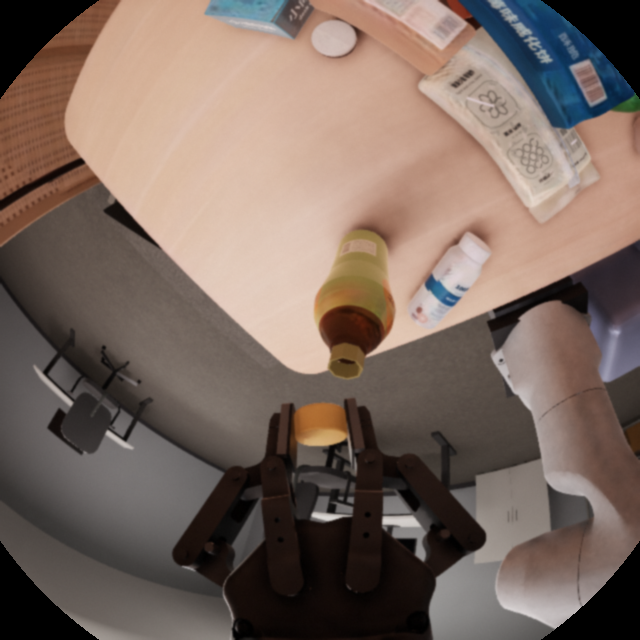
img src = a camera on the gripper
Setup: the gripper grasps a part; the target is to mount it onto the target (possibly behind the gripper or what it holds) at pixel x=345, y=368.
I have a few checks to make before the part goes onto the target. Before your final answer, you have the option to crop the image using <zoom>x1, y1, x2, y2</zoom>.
<zoom>220, 300, 370, 450</zoom>
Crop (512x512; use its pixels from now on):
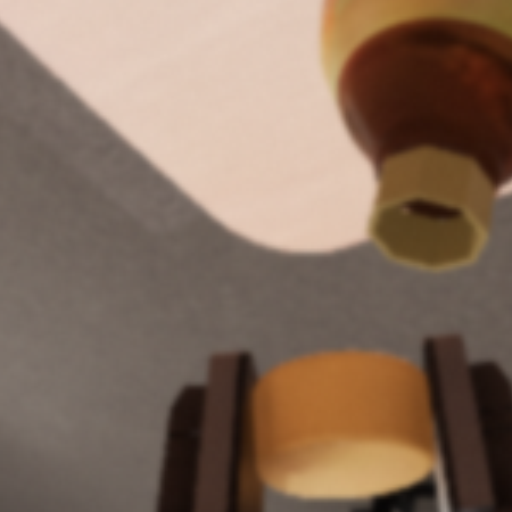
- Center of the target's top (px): [426, 234]
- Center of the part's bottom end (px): [340, 388]
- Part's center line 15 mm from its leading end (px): [346, 466]
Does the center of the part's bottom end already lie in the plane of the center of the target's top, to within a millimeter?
No
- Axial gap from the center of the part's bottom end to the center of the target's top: 40 mm
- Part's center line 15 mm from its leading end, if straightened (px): [322, 463]
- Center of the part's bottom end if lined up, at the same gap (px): [394, 407]
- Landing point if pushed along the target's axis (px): [380, 214]
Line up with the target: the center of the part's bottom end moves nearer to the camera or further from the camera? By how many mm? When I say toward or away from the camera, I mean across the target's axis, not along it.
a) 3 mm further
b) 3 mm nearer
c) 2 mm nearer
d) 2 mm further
a
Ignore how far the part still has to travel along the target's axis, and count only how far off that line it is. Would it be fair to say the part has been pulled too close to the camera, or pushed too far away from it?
pulled
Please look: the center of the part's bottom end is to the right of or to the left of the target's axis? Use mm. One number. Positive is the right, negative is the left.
-10
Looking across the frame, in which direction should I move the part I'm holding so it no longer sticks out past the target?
To the right.
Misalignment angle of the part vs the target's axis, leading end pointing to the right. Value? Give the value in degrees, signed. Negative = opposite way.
-15
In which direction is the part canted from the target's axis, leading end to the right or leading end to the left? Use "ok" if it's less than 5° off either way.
Left
